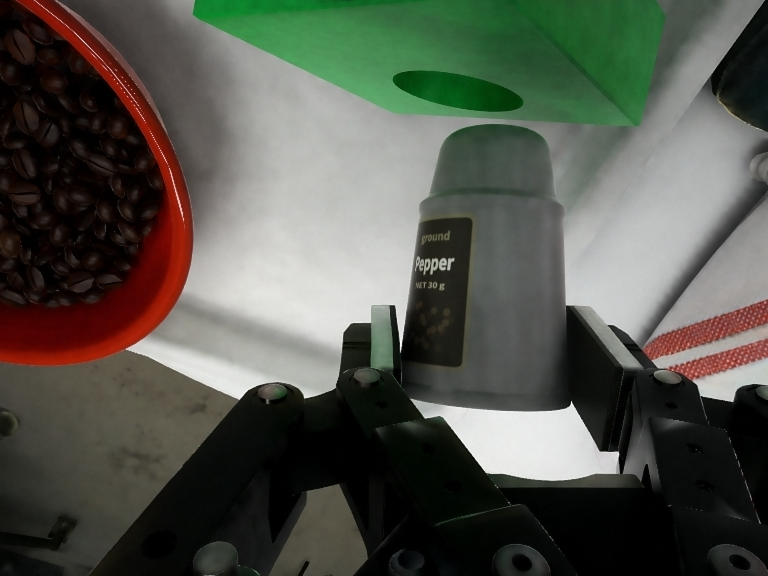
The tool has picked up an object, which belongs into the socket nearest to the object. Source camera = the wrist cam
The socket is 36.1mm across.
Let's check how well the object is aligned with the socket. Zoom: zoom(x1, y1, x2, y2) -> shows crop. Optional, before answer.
zoom(240, 10, 680, 450)
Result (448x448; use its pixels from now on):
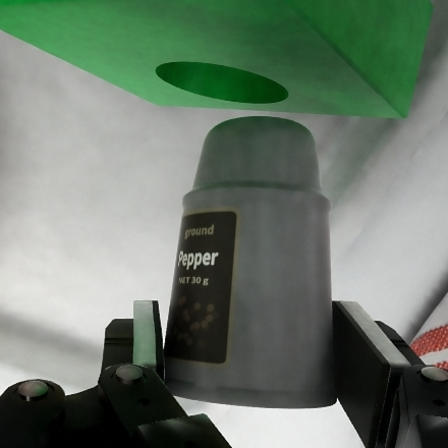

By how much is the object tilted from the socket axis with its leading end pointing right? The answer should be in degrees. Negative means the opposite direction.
-8.7

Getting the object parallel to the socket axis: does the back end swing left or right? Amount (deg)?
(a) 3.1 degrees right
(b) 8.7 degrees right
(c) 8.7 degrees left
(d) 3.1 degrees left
c

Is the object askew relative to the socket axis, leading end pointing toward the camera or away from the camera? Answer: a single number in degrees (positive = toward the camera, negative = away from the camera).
-6.3

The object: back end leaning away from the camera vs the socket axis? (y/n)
no

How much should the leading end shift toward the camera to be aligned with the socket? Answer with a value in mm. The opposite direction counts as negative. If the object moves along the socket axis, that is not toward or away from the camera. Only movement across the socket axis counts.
-1.3

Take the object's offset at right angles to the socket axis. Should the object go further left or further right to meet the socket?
left

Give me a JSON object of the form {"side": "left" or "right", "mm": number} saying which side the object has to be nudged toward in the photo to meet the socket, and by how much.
{"side": "left", "mm": 12.4}

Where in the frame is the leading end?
(259, 127)

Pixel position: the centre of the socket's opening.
(221, 84)

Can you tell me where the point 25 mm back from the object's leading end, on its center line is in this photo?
(254, 220)

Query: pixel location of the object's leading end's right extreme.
(308, 129)

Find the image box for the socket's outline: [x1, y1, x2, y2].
[155, 61, 288, 103]

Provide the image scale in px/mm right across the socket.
3.7

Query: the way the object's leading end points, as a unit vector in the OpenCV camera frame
[0.06, -1.00, 0.04]

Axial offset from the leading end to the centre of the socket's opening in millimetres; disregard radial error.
9.5 mm

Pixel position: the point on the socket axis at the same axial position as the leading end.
(213, 119)

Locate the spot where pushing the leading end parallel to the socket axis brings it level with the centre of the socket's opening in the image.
(267, 91)
